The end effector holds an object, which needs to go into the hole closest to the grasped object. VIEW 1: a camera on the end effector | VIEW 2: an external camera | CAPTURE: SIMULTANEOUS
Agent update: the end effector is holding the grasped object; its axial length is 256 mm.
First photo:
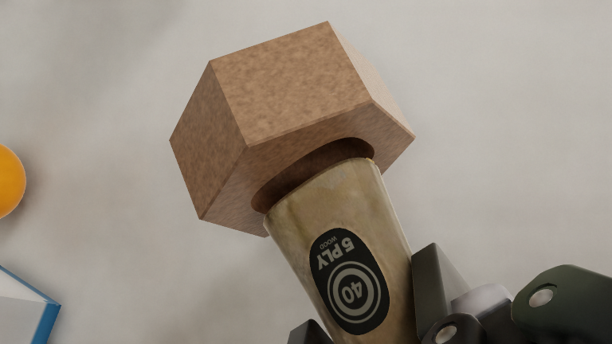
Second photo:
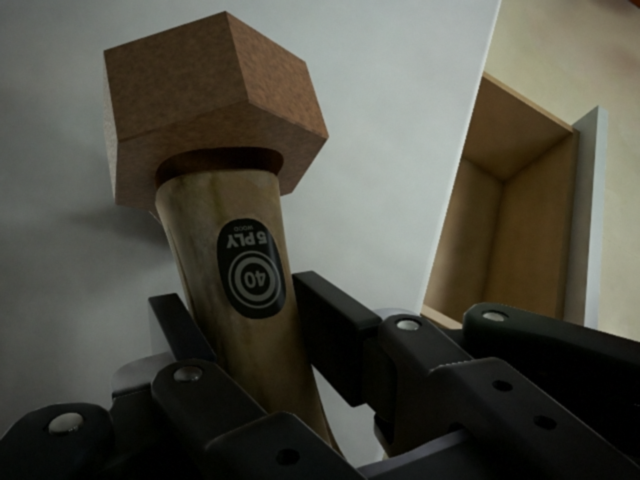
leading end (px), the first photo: [318, 191]
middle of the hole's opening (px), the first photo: [311, 178]
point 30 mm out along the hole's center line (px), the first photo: [359, 276]
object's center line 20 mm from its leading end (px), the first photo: [349, 256]
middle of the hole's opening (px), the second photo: [221, 172]
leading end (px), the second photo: [217, 187]
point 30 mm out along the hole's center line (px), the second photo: [244, 272]
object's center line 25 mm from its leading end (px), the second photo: [235, 270]
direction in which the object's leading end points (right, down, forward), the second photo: [-0.25, -0.92, 0.30]
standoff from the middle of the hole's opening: 3 mm
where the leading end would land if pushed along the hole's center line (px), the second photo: [215, 177]
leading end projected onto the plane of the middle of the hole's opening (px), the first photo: [313, 182]

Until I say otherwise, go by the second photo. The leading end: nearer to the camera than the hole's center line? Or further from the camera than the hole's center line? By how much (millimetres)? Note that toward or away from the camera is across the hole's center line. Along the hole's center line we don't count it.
2 mm further

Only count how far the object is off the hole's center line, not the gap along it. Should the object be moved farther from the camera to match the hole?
No

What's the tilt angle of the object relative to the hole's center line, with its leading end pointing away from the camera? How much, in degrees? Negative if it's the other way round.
-1

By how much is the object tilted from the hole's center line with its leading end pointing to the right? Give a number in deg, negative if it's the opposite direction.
1
